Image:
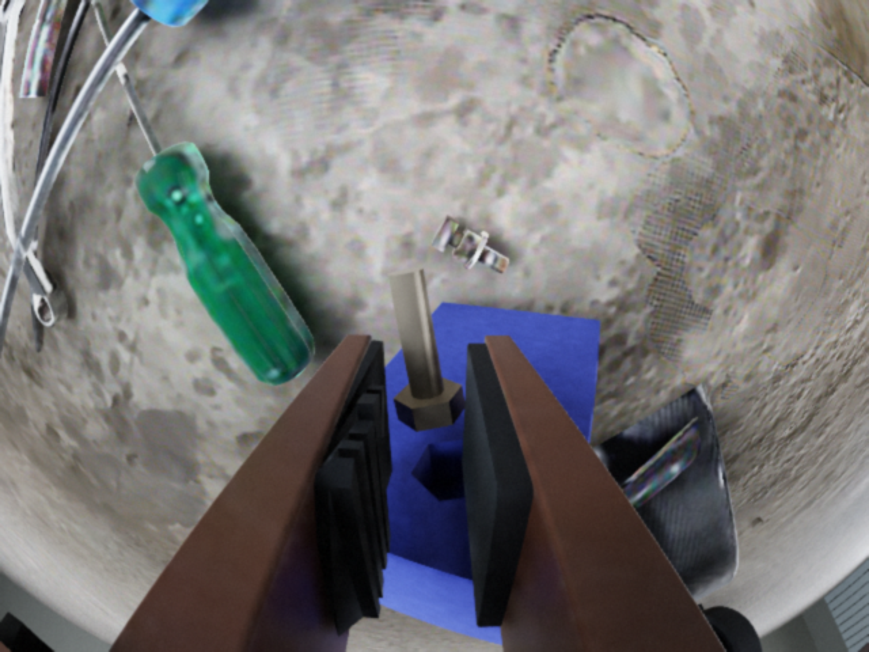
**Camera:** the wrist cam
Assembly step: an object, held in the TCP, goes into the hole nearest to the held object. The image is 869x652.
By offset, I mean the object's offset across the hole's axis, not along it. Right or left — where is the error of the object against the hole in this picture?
Left
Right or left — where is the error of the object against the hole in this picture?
Left
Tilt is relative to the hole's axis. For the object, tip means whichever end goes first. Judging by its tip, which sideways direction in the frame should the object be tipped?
Left
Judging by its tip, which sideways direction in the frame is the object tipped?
Right
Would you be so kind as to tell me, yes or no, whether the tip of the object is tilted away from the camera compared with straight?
No
